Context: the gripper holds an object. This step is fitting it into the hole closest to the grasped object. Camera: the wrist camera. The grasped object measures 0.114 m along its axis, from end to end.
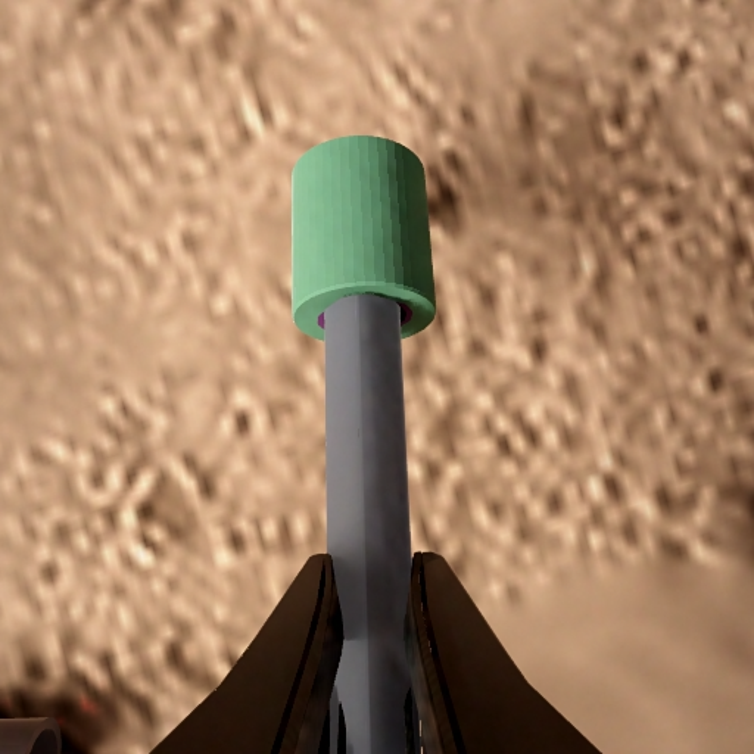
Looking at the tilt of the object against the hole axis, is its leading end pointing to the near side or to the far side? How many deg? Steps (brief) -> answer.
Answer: If it were straight, the object would be seen about 65° from end-on
It's seen about 66° from end-on
Its rear end leans 66 - 65 = 1° to the far side, so its leading end points to the near side
Final answer: Near side, 1°
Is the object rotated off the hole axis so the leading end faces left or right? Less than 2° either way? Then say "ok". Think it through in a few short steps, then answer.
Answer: Leading end at [361, 311]
50 mm back along its center line: [371, 636]
If it were straight, that would be at [376, 636]
The difference has a component of 5.2 px left
At about 7.14 px/mm, that's 5.2 / 7.14 = 0.7 mm
Its rear end leans asin(0.7 / 50) = 1° that way, so its leading end points right
Final answer: ok
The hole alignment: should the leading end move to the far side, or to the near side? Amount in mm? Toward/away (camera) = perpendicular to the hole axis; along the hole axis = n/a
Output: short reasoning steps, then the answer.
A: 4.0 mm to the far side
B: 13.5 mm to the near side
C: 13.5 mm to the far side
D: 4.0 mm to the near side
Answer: Leading end at [361, 311], hole at [364, 318]
Gap along the axis ≈ 0.5 mm
Pushed straight in, it lands at [361, 308]
Its miss has a component of 10.2 px to the near side
Scale that way ≈ 2.53 px/mm
Offset = 10.2 / 2.53 = 4.0 mm
Final answer: A
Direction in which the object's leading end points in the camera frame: [-0.03, -0.95, 0.32]
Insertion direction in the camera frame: [-0.05, -0.94, 0.33]
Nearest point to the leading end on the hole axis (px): [364, 321]
